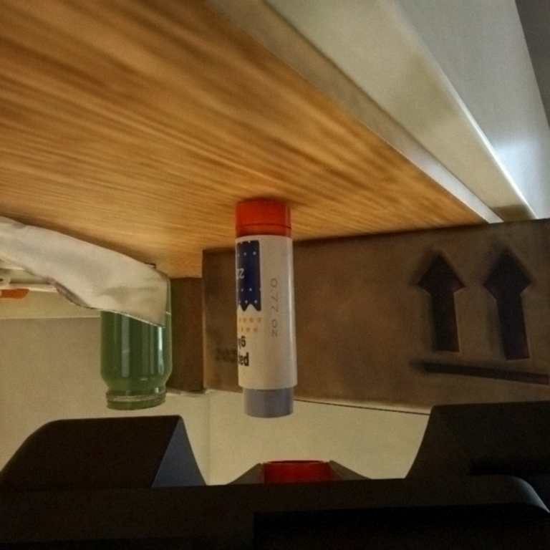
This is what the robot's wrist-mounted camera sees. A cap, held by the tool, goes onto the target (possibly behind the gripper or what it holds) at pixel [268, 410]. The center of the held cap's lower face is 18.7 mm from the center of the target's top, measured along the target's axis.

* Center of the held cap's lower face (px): (295, 461)
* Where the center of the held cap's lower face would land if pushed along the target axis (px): (294, 414)
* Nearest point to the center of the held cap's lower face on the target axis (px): (268, 455)
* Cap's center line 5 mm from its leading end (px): (295, 475)
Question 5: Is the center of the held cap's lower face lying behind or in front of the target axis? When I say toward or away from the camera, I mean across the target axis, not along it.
In front
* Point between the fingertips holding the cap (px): (292, 471)
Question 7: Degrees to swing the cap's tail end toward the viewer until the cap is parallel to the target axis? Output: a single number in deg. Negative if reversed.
-19
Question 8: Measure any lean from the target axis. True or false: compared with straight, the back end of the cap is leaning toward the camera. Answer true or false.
true
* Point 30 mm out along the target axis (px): (269, 483)
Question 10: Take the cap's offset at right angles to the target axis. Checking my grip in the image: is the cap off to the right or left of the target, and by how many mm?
Right, 10.9 mm
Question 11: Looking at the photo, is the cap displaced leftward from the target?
No
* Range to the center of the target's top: 16.8 cm
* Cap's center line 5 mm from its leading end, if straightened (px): (295, 474)
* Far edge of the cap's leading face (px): (294, 460)
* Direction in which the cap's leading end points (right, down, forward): [-0.01, -0.91, 0.41]
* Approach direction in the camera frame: [-0.01, -1.00, 0.09]
